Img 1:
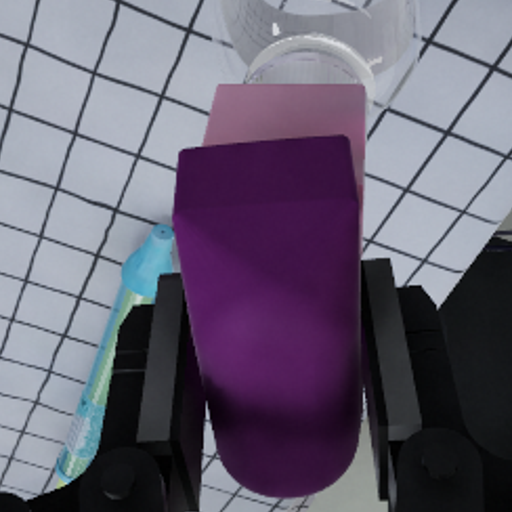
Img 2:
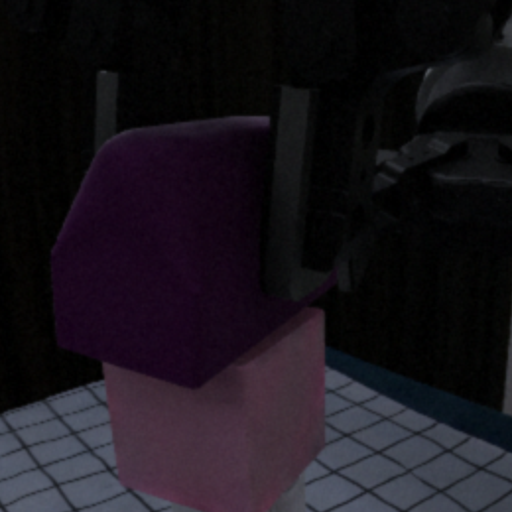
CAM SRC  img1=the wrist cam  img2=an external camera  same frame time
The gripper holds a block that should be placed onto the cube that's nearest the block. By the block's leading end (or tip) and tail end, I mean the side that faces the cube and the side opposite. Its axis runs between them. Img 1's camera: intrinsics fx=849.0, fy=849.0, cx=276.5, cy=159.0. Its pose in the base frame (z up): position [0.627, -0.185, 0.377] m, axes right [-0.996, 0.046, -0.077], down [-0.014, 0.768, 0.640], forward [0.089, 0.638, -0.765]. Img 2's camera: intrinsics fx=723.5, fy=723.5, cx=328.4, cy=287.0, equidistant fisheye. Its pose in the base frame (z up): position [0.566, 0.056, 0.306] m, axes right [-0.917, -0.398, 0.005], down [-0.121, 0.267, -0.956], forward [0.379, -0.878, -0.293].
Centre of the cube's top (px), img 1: (279, 249)
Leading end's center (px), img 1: (276, 257)
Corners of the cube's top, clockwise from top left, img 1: (188, 182), (365, 185), (361, 309), (206, 304)
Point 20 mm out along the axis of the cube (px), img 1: (271, 327)
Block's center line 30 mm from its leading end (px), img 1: (279, 384)
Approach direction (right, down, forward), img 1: [0.08, -0.64, 0.76]
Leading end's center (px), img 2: (211, 310)
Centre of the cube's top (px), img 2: (215, 321)
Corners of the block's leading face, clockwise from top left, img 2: (51, 345), (221, 257), (338, 283), (197, 393)
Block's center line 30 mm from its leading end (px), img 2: (218, 164)
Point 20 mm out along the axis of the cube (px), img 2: (211, 224)
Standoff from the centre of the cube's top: 2 mm
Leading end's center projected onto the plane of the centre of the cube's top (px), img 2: (212, 321)
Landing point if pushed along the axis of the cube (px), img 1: (276, 250)

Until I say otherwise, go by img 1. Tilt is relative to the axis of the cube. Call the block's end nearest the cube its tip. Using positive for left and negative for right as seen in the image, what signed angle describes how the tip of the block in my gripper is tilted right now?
6°

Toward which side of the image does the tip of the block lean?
Left

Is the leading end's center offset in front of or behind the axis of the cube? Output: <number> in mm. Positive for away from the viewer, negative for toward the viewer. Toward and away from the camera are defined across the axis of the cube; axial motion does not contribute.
0

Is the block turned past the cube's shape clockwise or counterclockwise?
counterclockwise

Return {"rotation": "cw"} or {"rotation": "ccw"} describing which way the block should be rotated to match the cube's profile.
{"rotation": "cw"}

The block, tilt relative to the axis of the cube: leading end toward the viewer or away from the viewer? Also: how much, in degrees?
0 degrees

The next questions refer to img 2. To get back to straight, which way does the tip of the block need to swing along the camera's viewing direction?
Toward the camera
